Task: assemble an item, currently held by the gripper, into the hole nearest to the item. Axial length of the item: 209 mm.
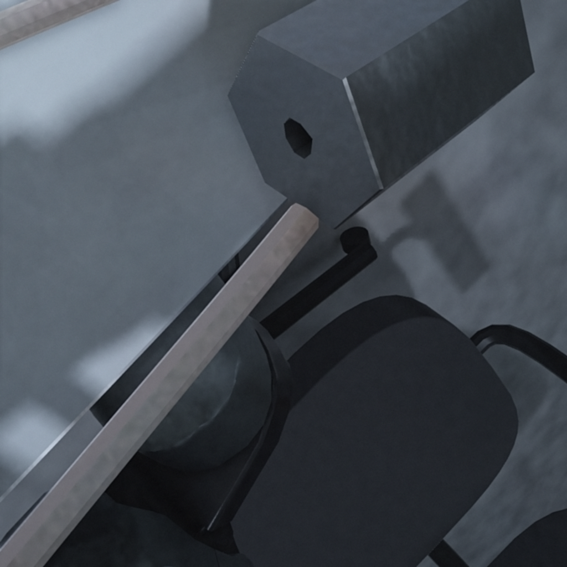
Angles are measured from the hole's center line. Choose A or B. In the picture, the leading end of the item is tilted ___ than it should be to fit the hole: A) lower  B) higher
B
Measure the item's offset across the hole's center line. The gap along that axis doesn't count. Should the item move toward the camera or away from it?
away
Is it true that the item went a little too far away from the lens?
No
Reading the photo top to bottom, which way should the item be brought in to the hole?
Toward the top
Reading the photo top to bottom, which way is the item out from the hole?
Toward the bottom
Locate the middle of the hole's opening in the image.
x=297, y=139
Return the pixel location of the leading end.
x=305, y=216
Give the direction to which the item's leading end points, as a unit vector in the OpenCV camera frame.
[0.58, -0.73, 0.36]
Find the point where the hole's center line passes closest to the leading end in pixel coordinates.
x=256, y=166
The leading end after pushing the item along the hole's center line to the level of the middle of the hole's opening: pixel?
x=345, y=186
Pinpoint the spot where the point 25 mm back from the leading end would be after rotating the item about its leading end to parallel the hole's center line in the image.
x=206, y=289
